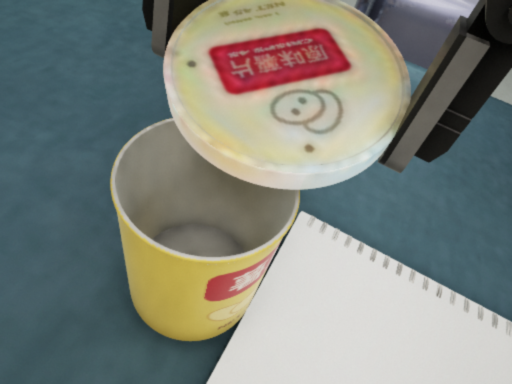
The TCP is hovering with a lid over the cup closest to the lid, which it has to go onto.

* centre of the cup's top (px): [210, 177]
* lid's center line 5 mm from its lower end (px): [287, 75]
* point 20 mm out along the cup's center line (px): [217, 136]
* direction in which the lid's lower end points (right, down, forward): [-0.09, 0.44, 0.89]
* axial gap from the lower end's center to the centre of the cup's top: 35.8 mm
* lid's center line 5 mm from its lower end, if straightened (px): [289, 72]

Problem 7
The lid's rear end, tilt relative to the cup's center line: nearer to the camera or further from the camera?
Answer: nearer

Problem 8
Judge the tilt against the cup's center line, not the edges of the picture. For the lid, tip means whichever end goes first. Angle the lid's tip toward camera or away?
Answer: toward

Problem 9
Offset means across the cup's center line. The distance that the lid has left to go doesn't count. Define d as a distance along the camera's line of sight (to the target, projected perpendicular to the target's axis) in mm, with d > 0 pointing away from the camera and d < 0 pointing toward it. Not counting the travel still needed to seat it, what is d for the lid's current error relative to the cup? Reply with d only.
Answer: 11.9

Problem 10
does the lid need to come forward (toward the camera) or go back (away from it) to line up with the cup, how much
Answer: forward, 11.9 mm

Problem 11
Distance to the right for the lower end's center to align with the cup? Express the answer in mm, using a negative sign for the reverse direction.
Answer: -16.8

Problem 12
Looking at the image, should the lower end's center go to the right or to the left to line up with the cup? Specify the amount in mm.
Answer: left, 16.8 mm

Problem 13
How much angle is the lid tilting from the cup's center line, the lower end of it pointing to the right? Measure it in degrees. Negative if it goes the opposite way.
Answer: 5

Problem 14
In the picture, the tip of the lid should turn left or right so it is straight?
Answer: left
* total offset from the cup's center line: 20.6 mm
